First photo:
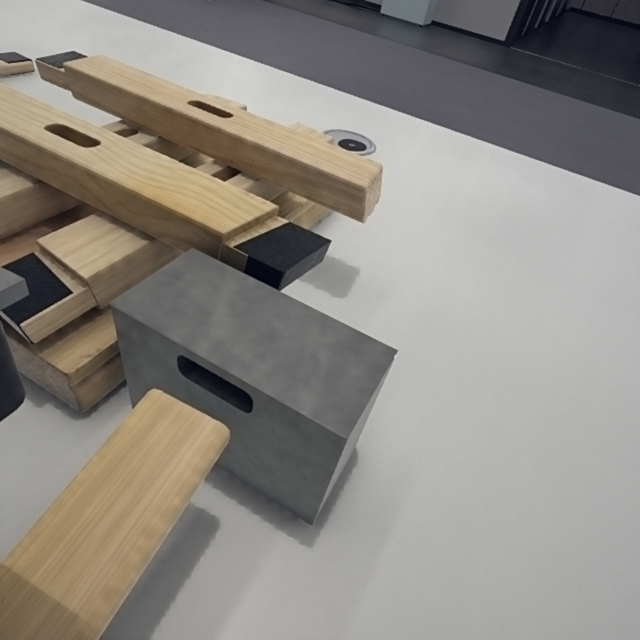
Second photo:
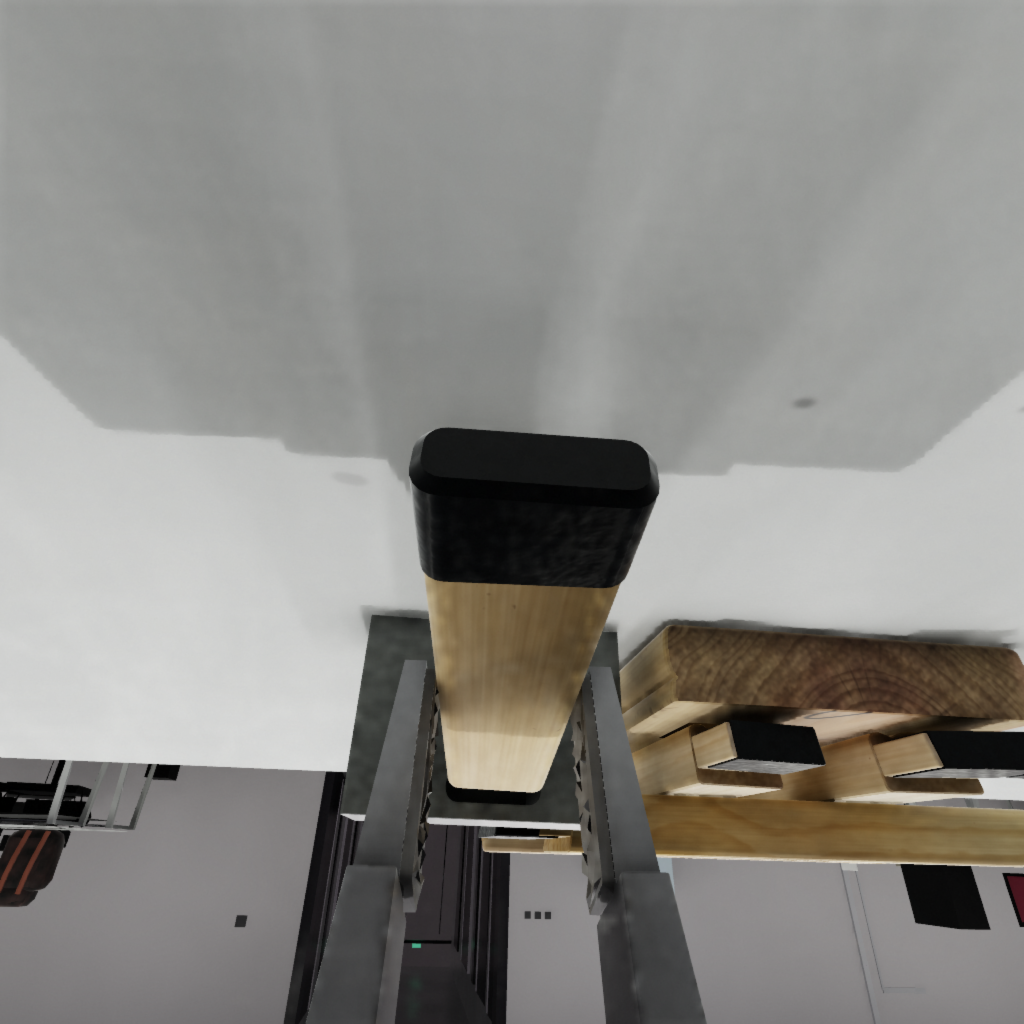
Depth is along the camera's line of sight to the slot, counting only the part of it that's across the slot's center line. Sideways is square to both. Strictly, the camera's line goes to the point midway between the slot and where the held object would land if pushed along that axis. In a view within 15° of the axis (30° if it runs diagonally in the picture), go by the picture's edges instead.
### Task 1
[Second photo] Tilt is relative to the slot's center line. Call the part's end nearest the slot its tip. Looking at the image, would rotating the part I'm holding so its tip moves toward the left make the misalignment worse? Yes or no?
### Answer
No

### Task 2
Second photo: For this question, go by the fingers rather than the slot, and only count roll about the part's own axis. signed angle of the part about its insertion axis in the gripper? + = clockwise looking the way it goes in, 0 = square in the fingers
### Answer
+2°

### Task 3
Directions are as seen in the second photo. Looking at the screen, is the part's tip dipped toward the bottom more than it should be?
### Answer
Yes

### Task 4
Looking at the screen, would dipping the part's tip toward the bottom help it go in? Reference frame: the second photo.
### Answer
No

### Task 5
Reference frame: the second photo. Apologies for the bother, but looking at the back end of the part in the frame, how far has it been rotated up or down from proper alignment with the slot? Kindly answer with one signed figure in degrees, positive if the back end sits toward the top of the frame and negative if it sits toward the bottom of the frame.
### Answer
+8°

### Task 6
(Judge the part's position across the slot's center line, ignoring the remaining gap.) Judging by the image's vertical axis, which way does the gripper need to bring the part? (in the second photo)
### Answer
Down
